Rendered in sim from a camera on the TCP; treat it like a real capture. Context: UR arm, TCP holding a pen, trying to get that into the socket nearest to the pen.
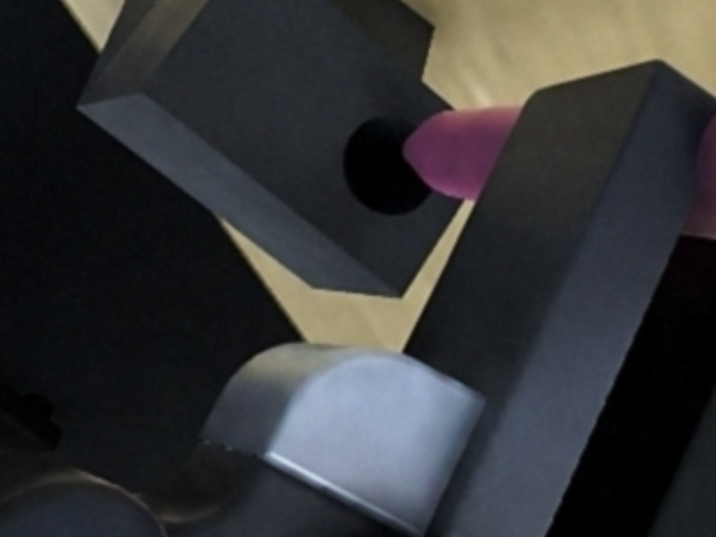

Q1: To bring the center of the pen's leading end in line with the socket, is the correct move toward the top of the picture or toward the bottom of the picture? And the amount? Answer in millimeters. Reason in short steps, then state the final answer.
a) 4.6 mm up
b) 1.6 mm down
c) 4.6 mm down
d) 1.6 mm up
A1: Leading end at [413, 150], socket at [390, 165]
Gap along the axis ≈ 2.0 mm
Pushed straight in, it lands at [406, 151]
Its miss has a component of 13.4 px toward the top of the picture
Scale that way ≈ 8.51 px/mm
Offset = 13.4 / 8.51 = 1.6 mm
So: b
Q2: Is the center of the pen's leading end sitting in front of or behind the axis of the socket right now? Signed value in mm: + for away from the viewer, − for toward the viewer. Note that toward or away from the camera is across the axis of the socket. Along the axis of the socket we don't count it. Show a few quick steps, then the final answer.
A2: Leading end at [413, 150], socket at [390, 165]
Gap along the axis ≈ 2.0 mm
Pushed straight in, it lands at [406, 151]
Its miss has a component of 16.7 px away from the viewer
Scale that way ≈ 7.69 px/mm
Offset = 16.7 / 7.69 = 2.2 mm
So: 2.2
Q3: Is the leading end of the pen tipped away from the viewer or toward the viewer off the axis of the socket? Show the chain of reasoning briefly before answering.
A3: Leading end at [413, 150]
20 mm back along its center line: [477, 154]
If it were straight, that would be at [497, 144]
The difference has a component of 19.5 px toward the viewer
At about 8.33 px/mm, that's 19.5 / 8.33 = 2.3 mm
Its back end leans asin(2.3 / 20) = 7° that way, so its leading end points away from the viewer
So: away
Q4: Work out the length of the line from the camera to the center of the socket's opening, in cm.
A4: 18.5 cm
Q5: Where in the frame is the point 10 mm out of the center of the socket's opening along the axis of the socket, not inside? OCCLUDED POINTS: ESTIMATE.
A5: [428, 163]
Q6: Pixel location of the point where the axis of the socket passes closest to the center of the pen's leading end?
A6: [397, 165]
